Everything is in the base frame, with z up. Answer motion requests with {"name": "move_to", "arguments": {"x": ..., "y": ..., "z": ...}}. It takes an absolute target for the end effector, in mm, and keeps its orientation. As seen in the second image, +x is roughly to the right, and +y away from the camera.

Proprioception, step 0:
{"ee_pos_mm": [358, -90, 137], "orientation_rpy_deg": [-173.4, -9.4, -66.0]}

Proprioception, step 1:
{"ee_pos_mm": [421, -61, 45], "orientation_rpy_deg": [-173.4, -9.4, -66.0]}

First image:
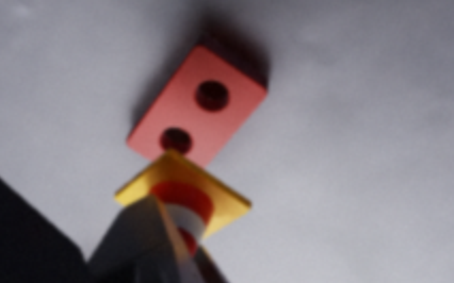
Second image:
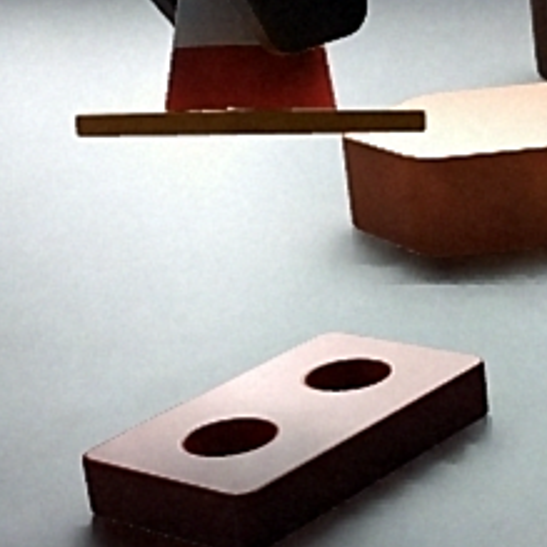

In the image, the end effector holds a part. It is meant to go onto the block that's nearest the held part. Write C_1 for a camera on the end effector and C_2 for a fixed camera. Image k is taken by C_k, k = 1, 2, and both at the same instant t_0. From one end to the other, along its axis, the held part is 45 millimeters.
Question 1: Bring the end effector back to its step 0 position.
{"name": "move_to", "arguments": {"x": 358, "y": -90, "z": 137}}
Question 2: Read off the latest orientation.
[-173.4, -9.4, -66.0]
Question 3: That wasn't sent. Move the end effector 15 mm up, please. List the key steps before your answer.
Now at [421, -61, 45]
Move by [0, 0, 15]
x: 421 + 0 = 421
y: -61 + 0 = -61
z: 45 + 15 = 60
Final answer: {"name": "move_to", "arguments": {"x": 421, "y": -61, "z": 60}}
